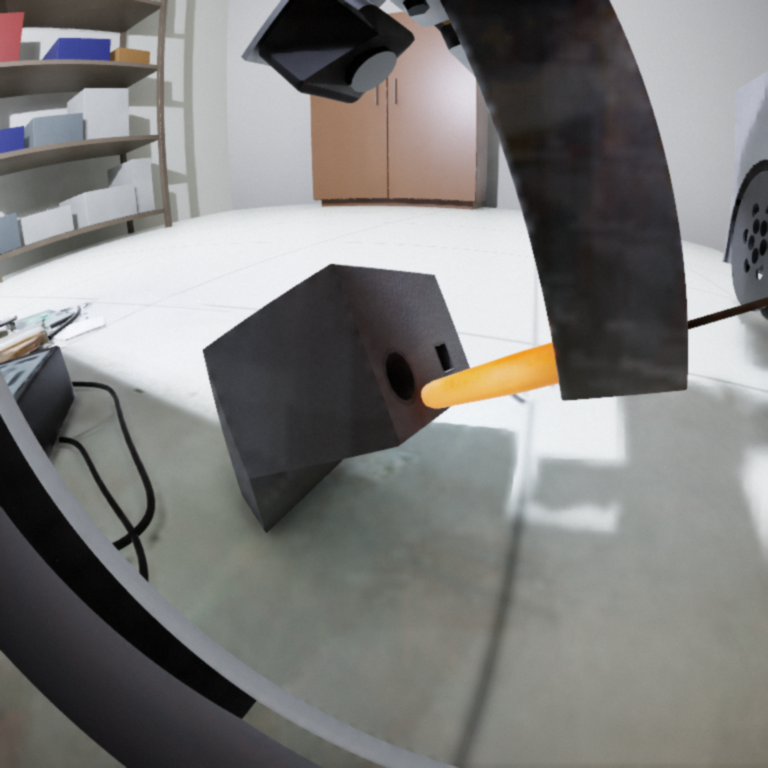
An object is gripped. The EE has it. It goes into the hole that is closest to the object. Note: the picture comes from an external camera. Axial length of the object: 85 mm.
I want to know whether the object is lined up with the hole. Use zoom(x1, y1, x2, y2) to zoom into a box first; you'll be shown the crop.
zoom(360, 260, 600, 500)
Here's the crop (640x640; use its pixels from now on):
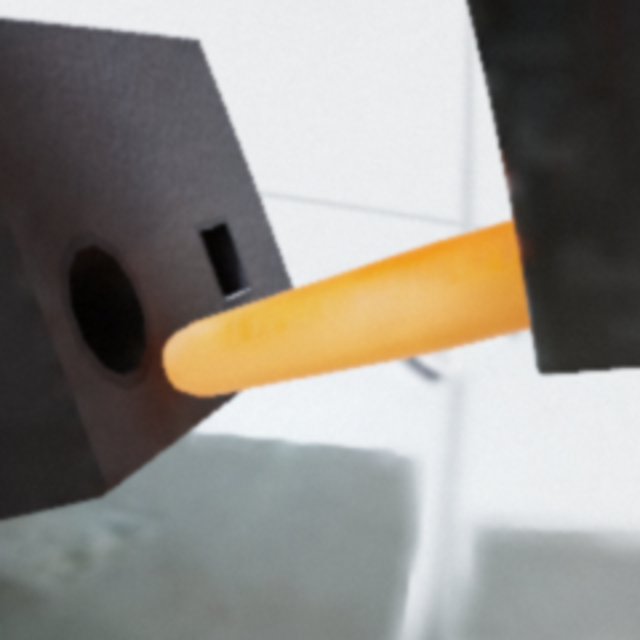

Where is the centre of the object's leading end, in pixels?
[178, 365]

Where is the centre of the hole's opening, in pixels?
[109, 309]

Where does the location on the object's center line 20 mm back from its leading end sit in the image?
[374, 313]

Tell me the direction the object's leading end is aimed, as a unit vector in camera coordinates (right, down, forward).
[-0.78, 0.24, 0.58]

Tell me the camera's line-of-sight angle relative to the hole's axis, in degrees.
61

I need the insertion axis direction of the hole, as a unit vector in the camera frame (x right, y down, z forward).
[-0.80, 0.28, 0.53]

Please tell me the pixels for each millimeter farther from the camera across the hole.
5.5

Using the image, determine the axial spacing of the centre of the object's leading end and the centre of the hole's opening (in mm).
1.4

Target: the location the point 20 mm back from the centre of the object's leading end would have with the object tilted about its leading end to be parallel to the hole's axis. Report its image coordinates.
[375, 302]

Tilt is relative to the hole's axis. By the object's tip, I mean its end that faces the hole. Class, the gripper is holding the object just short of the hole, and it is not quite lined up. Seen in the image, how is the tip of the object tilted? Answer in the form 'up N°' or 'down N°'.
up 2°

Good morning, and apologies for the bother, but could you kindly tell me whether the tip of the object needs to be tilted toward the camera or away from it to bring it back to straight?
Toward

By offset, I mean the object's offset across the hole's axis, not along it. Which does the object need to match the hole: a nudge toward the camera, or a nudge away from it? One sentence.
It needs a nudge toward the camera.
